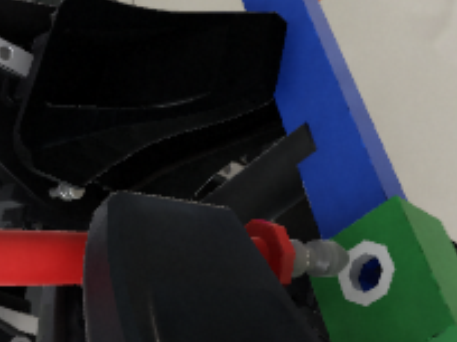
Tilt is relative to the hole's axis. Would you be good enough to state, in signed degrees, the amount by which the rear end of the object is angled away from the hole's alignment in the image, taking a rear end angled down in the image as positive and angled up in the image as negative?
+15°
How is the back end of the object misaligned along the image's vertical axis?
Tilted down
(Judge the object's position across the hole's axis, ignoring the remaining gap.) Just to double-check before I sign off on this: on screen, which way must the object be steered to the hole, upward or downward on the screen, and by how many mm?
Downward, 0.6 mm
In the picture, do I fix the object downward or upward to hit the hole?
Fix it downward in the picture.
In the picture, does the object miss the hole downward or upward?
It misses upward in the picture.
